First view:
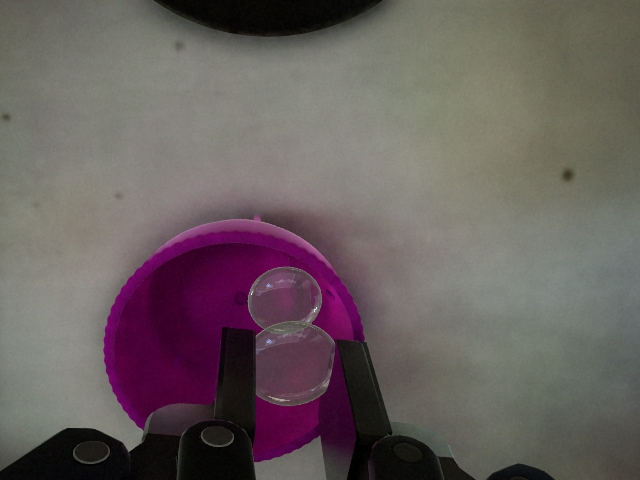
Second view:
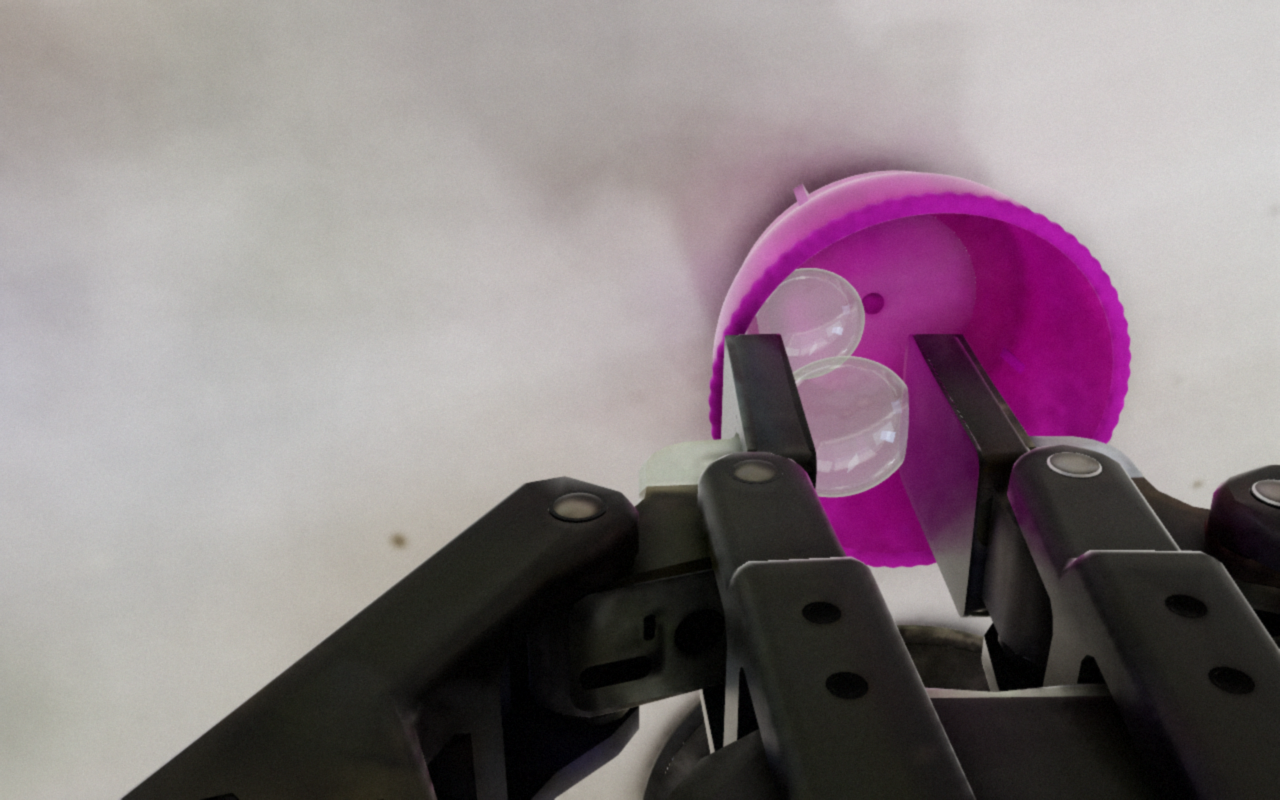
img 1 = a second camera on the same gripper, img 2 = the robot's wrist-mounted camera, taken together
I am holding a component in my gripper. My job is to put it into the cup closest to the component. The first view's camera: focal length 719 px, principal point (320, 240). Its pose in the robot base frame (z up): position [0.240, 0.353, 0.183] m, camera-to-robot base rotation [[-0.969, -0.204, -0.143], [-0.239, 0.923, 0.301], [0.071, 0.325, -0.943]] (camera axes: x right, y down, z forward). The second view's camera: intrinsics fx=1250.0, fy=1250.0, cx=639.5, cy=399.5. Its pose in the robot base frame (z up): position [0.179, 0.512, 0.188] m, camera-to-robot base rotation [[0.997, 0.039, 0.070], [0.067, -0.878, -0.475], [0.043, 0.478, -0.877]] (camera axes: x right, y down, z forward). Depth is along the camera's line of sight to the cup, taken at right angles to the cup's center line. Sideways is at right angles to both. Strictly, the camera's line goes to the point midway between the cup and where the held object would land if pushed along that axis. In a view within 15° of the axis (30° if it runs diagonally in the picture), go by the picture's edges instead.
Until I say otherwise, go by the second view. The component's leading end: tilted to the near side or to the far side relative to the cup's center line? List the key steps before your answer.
If it were straight, the component would be seen about 32° from end-on
It's seen about 28° from end-on
Its tail end leans 32 - 28 = 4° to the near side, so its leading end points to the far side
Answer: far side
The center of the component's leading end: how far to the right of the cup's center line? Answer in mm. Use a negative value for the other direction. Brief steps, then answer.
Leading end at (835, 419), cup at (920, 398)
Gap along the axis ≈ 1.8 mm
Pushed straight in, it lands at (833, 413)
Its miss has a component of 86.5 px left
Scale that way ≈ 7.2 px/mm
Offset = 86.5 / 7.2 = 12.0 mm
Answer: -12.0
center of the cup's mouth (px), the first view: (235, 356)
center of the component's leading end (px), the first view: (290, 358)
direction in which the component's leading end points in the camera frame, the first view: [-0.09, -0.38, 0.92]
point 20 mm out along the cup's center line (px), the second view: (958, 473)
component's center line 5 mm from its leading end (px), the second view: (841, 436)
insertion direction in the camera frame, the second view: [-0.04, -0.48, 0.88]
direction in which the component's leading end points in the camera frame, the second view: [-0.02, -0.43, 0.90]
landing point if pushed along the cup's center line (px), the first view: (290, 354)
